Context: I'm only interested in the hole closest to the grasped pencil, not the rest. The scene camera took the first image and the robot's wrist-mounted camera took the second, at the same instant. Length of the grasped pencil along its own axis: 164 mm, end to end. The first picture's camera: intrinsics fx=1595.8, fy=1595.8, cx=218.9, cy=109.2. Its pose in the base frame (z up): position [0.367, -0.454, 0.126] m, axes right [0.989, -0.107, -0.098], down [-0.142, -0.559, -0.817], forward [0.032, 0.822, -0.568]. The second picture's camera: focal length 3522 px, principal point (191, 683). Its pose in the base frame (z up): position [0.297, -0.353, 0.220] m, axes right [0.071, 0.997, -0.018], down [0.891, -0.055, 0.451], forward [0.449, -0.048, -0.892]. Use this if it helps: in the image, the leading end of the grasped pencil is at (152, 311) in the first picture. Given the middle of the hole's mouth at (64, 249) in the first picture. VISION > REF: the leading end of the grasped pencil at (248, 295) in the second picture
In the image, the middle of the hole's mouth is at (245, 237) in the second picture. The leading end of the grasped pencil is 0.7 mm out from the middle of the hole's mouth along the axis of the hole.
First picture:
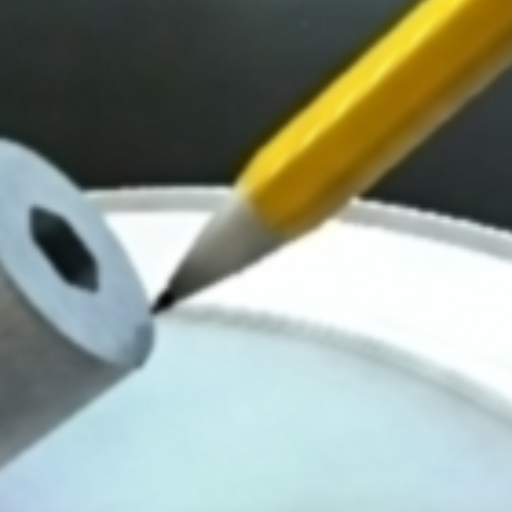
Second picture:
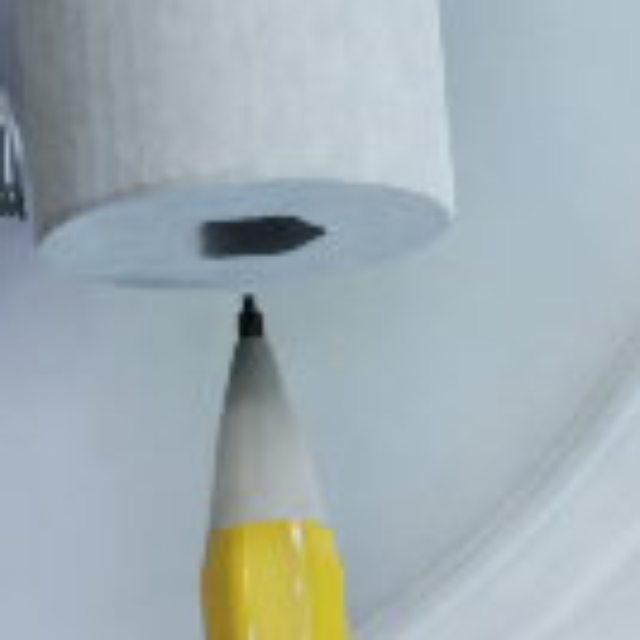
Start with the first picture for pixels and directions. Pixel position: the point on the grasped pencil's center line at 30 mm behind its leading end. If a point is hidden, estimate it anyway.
(428, 67)
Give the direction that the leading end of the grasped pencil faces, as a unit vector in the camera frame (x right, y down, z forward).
[-0.70, 0.64, 0.32]
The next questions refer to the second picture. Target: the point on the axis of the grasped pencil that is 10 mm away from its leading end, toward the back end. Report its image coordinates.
(262, 475)
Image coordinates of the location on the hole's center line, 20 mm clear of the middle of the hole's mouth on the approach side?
(275, 625)
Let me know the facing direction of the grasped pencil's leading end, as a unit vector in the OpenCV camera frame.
[-0.07, -0.97, 0.23]
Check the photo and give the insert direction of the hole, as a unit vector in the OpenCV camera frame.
[-0.07, -0.99, 0.13]
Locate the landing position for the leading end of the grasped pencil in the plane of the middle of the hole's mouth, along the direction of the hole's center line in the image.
(247, 283)
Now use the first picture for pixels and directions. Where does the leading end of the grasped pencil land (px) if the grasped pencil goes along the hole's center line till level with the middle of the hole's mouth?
(146, 316)
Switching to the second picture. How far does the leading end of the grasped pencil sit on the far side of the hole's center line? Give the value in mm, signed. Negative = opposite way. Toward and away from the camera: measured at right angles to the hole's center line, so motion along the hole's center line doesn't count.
+9.5
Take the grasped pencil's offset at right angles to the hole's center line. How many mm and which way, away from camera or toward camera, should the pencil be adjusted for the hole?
9.5 mm toward the camera.
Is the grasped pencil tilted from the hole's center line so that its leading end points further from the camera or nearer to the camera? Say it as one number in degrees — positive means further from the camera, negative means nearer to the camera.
+5
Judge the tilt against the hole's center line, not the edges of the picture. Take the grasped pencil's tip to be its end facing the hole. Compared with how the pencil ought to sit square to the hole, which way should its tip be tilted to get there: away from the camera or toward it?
Toward it
